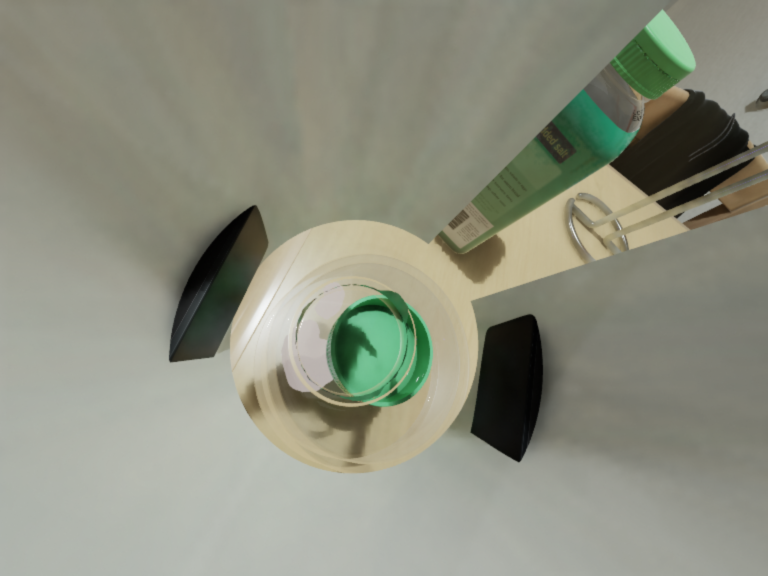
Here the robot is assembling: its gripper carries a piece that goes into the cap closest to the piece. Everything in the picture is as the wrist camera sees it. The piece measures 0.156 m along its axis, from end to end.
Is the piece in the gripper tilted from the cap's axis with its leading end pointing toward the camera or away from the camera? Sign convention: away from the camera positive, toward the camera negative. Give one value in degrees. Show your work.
If it were straight, the piece would be seen about 18° from end-on
It's seen about 5° from end-on
Its rear end leans 18 - 5 = 13° toward the camera, so its leading end points away from the camera
Answer: 13
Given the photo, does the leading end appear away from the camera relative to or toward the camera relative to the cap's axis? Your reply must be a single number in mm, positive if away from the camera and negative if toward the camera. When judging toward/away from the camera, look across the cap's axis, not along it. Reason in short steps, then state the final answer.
Leading end at (351, 339), cap at (385, 347)
Gap along the axis ≈ 7.5 mm
Pushed straight in, it lands at (346, 341)
Its miss has a component of 34.6 px toward the camera
Scale that way ≈ 1.78 px/mm
Offset = 34.6 / 1.78 = 19.4 mm
Answer: -19.4
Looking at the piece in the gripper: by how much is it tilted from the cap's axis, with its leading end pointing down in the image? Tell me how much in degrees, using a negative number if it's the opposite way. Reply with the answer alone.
-2
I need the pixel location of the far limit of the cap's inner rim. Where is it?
(425, 332)
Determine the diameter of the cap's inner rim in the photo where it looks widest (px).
105
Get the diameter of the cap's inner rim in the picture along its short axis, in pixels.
94
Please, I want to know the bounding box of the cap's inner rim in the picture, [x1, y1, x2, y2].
[334, 298, 428, 402]
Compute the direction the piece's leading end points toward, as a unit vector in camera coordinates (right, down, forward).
[-0.20, 0.20, 0.96]
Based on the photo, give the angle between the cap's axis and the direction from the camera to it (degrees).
24
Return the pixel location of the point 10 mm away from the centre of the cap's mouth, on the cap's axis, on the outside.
(392, 345)
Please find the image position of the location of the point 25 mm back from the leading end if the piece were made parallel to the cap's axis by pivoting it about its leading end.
(368, 331)
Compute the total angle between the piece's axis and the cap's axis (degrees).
13
